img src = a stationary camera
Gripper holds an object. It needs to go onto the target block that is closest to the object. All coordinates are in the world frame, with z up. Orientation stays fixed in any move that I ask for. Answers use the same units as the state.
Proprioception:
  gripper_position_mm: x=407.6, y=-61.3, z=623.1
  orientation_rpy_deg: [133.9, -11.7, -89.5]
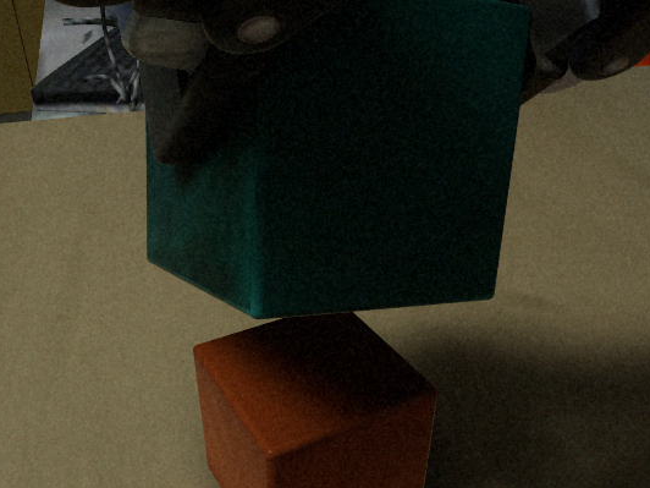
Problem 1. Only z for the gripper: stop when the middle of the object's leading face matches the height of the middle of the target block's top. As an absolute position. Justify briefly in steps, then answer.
Now at x=407.6, y=-61.3, z=623.1
Move by x=0.0, y=0.0, z=-21.1
x: 407.6 + 0.0 = 407.6
y: -61.3 + 0.0 = -61.3
z: 623.1 - 21.1 = 602.0
Final answer: x=407.6, y=-61.3, z=602.0
